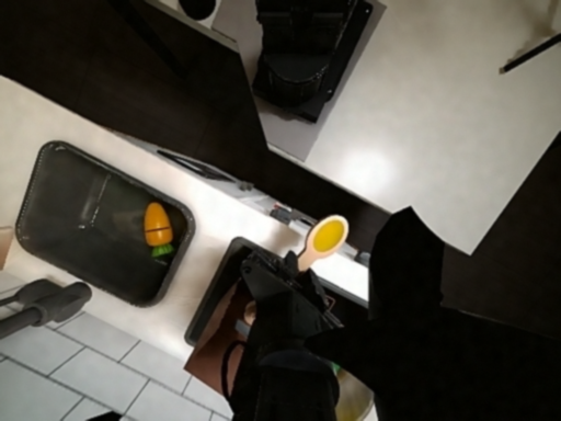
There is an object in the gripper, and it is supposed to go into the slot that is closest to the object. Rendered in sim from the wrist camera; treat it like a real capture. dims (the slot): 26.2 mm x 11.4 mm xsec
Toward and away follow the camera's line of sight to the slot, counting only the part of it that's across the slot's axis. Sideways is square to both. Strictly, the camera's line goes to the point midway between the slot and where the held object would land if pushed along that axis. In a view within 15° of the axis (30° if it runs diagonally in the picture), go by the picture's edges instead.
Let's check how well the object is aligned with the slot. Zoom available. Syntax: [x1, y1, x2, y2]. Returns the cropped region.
[190, 260, 300, 370]
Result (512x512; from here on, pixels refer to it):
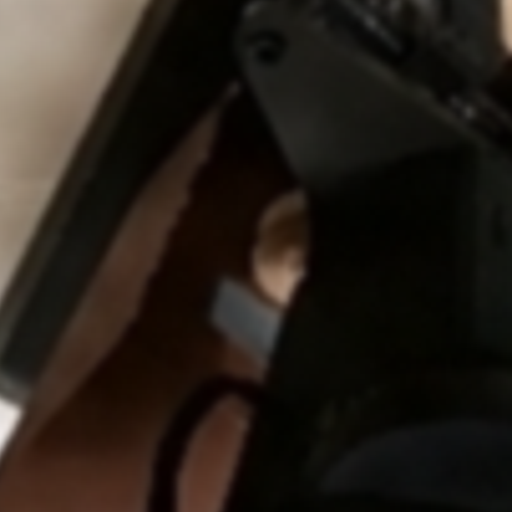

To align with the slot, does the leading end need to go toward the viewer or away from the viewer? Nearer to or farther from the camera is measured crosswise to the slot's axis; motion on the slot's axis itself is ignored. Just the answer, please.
toward

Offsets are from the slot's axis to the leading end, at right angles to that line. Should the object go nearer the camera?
Yes

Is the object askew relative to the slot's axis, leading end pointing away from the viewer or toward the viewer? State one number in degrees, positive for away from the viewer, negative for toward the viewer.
-5.3

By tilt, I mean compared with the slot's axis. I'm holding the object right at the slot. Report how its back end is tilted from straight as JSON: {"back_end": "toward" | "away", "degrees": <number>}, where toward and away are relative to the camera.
{"back_end": "away", "degrees": 5.3}

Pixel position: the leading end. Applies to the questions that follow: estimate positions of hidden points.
(271, 282)

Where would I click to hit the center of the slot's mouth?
(263, 332)

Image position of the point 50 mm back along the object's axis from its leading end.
(415, 126)

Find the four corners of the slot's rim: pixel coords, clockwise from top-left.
(224, 276), (313, 343), (305, 391), (209, 320)

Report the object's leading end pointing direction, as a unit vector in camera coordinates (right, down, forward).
[-0.67, 0.74, 0.02]

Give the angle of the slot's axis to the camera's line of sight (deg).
50.4°

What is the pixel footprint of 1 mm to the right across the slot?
4.9

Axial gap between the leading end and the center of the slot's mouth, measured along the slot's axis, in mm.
1.8 mm

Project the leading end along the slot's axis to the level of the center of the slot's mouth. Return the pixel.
(266, 288)

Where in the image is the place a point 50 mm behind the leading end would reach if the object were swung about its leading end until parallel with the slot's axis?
(409, 131)
